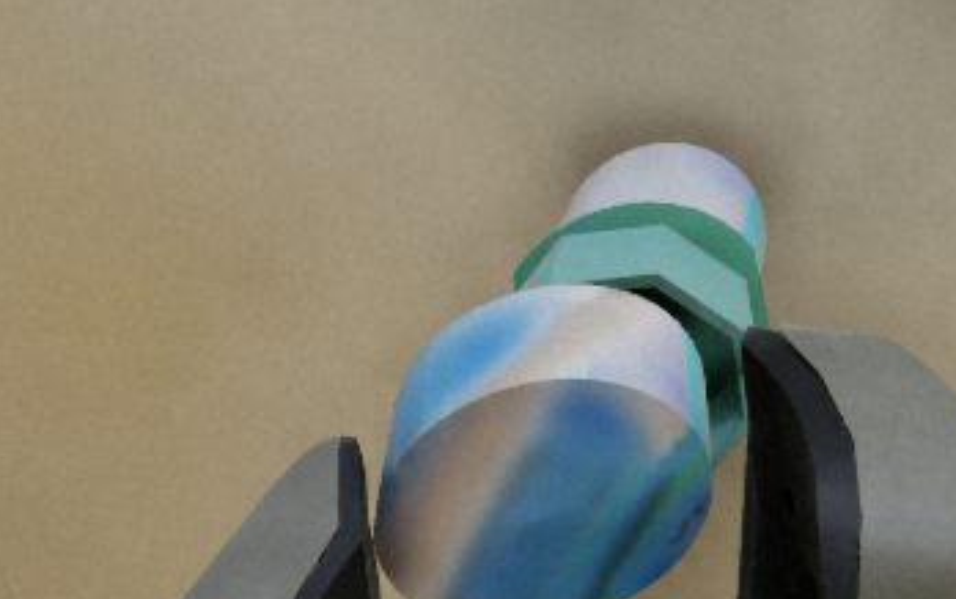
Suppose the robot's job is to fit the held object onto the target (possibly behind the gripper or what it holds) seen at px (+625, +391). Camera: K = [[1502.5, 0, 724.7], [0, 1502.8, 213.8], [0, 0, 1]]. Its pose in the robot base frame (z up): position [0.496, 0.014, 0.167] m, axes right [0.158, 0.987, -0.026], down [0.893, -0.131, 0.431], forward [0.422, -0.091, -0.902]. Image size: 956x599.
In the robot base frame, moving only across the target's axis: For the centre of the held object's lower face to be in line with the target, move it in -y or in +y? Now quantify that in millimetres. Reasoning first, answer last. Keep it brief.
Move right ≈ 7.2 mm, along [0.36, 0.93, 0.00]
Move away from the camera ≈ -0.9 mm, along [0.93, -0.36, 0.00]
y: 7.2 × 0.93 + -0.9 × -0.36 = 7.0 mm
So: +y, 7.0 mm

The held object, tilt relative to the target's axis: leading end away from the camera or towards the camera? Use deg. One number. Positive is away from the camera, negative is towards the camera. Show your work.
Leading end at (548, 410)
10 mm back along its center line: (550, 483)
If it were straight, that would be at (534, 469)
The difference has a component of 12.3 px away from the camera
At about 8.79 px/mm, that's 12.3 / 8.79 = 1.4 mm
Its back end leans asin(1.4 / 10) = 8° that way, so its leading end points towards the camera
So: -8

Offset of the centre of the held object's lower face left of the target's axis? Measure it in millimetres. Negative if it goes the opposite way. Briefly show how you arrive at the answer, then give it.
Leading end at (548, 410), target at (625, 391)
Gap along the axis ≈ 4.6 mm
Pushed straight on, it lands at (554, 385)
Its miss has a component of 70.6 px left
Scale that way ≈ 9.84 px/mm
Offset = 70.6 / 9.84 = 7.2 mm
So: 7.2

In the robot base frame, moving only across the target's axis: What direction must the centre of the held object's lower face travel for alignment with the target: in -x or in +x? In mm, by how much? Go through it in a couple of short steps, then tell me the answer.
Move right ≈ 7.2 mm, along [0.36, 0.93, 0.00]
Move away from the camera ≈ -0.9 mm, along [0.93, -0.36, 0.00]
x: 7.2 × 0.36 + -0.9 × 0.93 = 1.8 mm
So: +x, 1.8 mm

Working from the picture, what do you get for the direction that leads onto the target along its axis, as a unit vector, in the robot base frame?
[0.00, 0.00, -1.00]

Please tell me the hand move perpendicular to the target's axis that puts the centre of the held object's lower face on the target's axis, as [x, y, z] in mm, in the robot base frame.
[1.7, 7.0, 0.0]

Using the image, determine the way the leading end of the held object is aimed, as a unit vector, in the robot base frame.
[-0.19, -0.11, -0.98]

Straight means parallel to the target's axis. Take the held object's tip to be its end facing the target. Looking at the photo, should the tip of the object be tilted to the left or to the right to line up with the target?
To the right.

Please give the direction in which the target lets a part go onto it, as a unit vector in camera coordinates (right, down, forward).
[0.03, -0.43, 0.90]

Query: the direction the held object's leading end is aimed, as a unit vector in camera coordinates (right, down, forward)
[-0.11, -0.58, 0.81]
